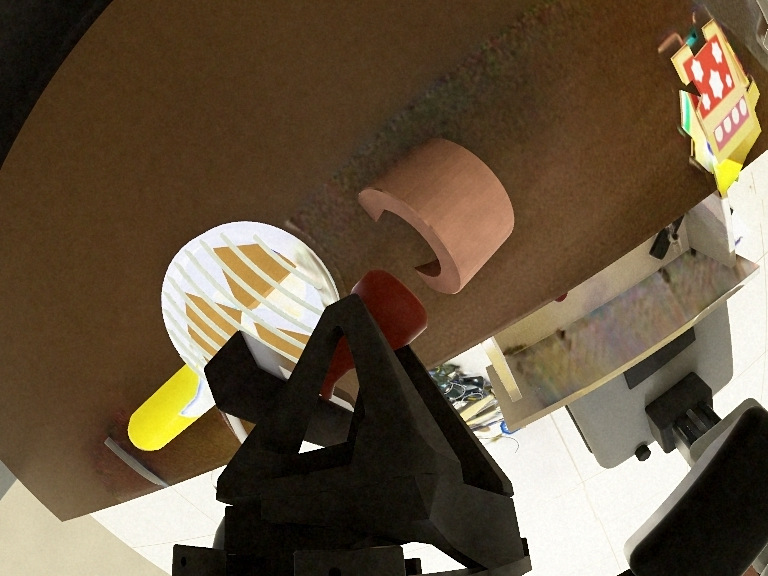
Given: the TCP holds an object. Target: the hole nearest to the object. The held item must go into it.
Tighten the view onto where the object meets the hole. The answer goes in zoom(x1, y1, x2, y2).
zoom(280, 110, 550, 380)
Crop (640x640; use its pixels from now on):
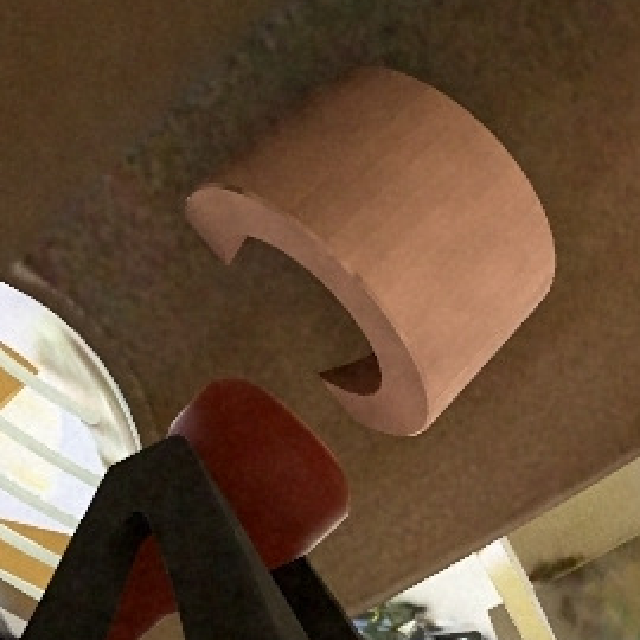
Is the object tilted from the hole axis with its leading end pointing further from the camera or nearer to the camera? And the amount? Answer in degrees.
nearer, 9 degrees
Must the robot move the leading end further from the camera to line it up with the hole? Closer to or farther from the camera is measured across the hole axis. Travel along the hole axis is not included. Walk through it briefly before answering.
Leading end at (300, 426), hole at (300, 317)
Gap along the axis ≈ 11.4 mm
Pushed straight in, it lands at (345, 380)
Its miss has a component of 12.0 px further from the camera
Scale that way ≈ 1.99 px/mm
Offset = 12.0 / 1.99 = 6.0 mm
So: no
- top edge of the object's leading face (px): (244, 370)
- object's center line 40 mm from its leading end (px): (130, 597)
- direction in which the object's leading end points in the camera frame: [0.70, -0.71, 0.06]
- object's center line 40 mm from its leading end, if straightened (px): (128, 599)
